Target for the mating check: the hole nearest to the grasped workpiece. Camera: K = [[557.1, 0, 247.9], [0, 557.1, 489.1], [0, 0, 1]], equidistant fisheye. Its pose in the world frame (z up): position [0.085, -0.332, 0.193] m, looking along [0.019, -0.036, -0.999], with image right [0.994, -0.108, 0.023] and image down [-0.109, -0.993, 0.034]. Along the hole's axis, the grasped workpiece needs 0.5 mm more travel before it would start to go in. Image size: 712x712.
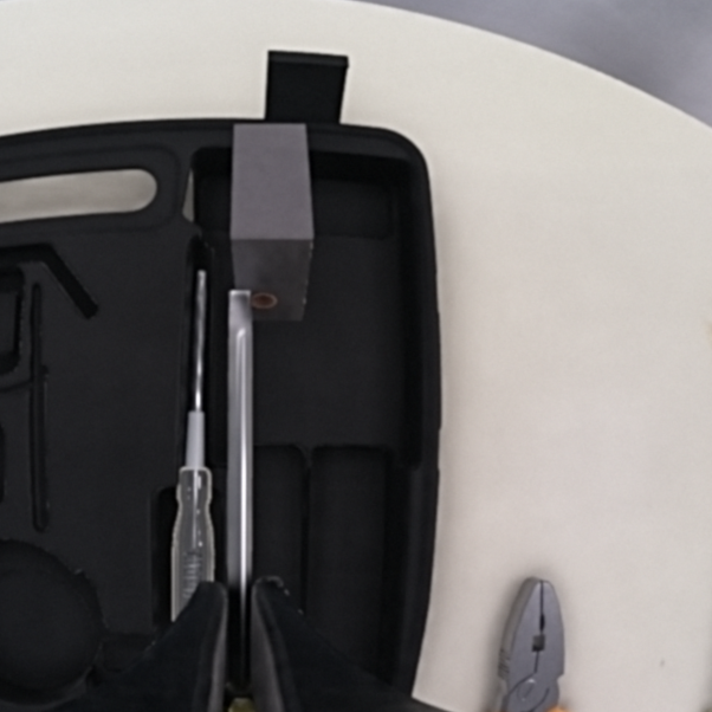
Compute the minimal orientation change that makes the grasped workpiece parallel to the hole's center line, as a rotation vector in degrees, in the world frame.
[-10, 1, -1]
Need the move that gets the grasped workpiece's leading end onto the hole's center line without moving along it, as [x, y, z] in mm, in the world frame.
[5.2, -1.7, -4.5]
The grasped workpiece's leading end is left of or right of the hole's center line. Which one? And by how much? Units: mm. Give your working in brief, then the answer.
Leading end at [240, 292], hole at [262, 300]
Gap along the axis ≈ 0.5 mm
Pushed straight in, it lands at [240, 290]
Its miss has a component of 22.2 px left
Scale that way ≈ 4.28 px/mm
Offset = 22.2 / 4.28 = 5.2 mm
=> 5.2 mm left
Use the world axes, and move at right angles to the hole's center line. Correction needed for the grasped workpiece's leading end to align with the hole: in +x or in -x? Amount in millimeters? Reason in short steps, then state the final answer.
Move right ≈ 5.2 mm, along [0.99, -0.11, 0.03]
Move away from the camera ≈ 4.8 mm, along [0.00, -0.24, -0.97]
x: 5.2 × 0.99 + 4.8 × 0.0 = 5.1 mm
=> 5.1 mm +x
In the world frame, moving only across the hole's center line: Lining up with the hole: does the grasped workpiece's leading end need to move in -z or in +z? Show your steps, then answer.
Move right ≈ 5.2 mm, along [0.99, -0.11, 0.03]
Move away from the camera ≈ 4.8 mm, along [0.00, -0.24, -0.97]
z: 5.2 × 0.03 + 4.8 × -0.97 = -4.5 mm
=> -z
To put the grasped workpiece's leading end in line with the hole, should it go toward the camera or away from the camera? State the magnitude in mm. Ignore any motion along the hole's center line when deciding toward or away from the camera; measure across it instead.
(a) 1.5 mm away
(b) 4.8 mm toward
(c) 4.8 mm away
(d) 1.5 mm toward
c
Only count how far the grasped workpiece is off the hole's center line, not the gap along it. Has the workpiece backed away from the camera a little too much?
No
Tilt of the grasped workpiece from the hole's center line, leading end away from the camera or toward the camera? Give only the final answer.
toward
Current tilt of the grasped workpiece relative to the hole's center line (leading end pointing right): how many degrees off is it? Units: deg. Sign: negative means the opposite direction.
0
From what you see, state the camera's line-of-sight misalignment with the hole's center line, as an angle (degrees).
59
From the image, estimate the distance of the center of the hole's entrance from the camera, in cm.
13.5 cm
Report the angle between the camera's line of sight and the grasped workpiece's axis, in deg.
68
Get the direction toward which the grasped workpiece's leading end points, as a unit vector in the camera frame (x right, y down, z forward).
[0.00, -1.00, 0.03]
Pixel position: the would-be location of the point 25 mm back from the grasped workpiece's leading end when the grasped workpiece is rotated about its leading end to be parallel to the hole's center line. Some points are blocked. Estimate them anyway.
[239, 391]
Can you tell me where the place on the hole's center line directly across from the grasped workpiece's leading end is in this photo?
[262, 302]
